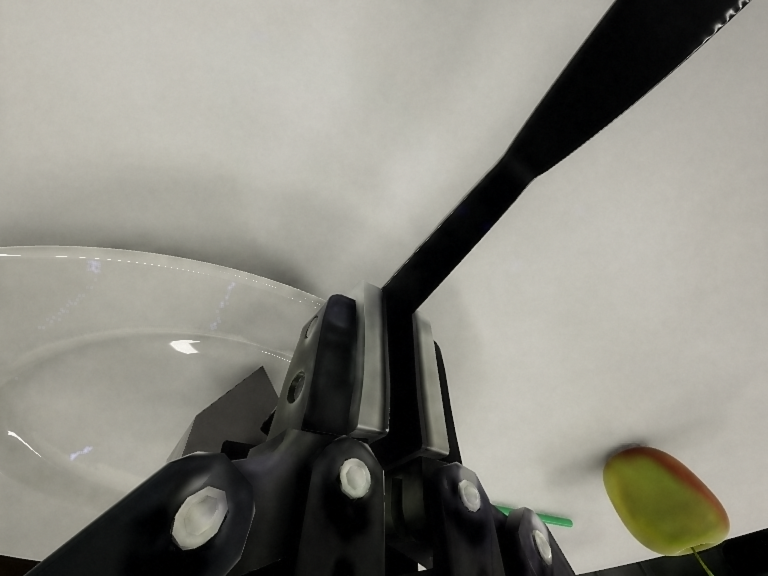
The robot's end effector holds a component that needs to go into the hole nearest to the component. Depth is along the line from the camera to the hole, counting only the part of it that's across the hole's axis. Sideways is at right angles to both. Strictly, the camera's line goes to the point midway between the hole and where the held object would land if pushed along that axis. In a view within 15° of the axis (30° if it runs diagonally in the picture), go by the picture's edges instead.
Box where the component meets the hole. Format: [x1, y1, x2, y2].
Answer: [200, 360, 360, 520]
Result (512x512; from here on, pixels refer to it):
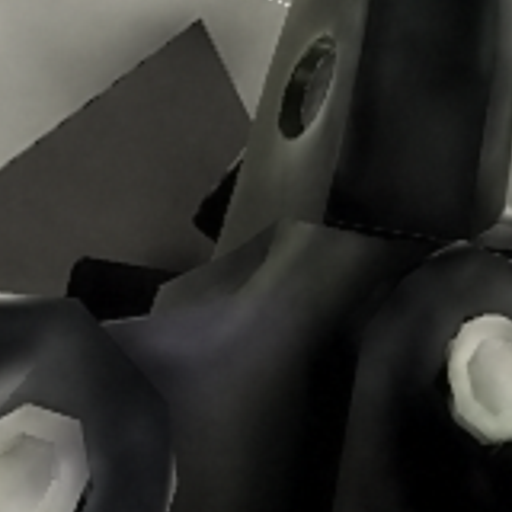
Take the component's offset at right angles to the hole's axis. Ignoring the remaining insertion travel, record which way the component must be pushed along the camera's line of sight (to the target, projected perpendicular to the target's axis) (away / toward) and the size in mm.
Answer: Toward, 9 mm
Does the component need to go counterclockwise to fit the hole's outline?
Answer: Yes
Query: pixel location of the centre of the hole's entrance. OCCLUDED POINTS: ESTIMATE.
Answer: (145, 305)
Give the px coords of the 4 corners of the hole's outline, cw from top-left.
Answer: (75, 255), (224, 279), (214, 354), (54, 334)
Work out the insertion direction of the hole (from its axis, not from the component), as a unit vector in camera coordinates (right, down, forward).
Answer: [-0.60, 0.69, 0.41]
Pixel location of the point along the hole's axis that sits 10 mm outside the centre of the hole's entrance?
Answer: (185, 259)
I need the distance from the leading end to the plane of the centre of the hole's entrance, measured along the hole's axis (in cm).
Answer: 0.4
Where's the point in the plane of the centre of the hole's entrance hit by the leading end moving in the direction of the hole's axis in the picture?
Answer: (218, 256)
